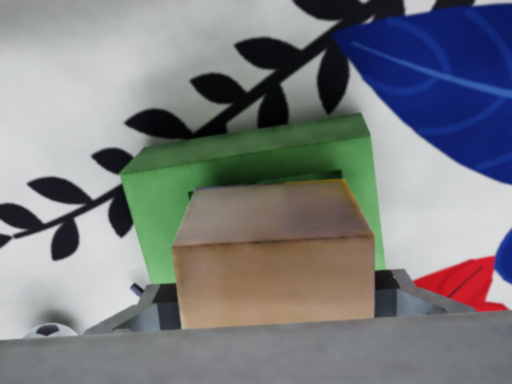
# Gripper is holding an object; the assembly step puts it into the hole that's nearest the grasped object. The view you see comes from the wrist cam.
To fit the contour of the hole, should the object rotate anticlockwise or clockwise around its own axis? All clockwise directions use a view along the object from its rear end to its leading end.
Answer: Anticlockwise
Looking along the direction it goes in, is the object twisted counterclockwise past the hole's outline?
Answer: No.
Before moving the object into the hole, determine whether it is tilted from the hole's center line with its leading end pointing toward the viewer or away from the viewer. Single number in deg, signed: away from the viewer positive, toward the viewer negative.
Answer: 4
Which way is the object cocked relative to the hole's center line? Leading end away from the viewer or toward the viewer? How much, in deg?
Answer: Away, 4°
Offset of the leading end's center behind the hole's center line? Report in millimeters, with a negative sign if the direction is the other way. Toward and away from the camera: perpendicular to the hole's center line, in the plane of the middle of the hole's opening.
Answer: -3
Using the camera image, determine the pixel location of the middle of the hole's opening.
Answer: (276, 250)
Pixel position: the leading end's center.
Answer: (274, 251)
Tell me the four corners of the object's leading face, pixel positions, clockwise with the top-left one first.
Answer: (194, 187), (345, 178), (347, 311), (209, 318)
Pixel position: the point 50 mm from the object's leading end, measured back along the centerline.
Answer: (277, 317)
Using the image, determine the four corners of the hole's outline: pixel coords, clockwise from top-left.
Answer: (187, 191), (341, 169), (360, 305), (219, 321)
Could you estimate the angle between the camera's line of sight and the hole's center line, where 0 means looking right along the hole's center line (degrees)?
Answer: 28°
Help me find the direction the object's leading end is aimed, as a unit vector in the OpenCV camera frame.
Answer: [0.01, -0.31, 0.95]
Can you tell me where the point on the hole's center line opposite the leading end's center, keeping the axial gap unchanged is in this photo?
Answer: (275, 257)
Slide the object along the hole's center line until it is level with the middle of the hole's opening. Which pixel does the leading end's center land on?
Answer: (274, 244)
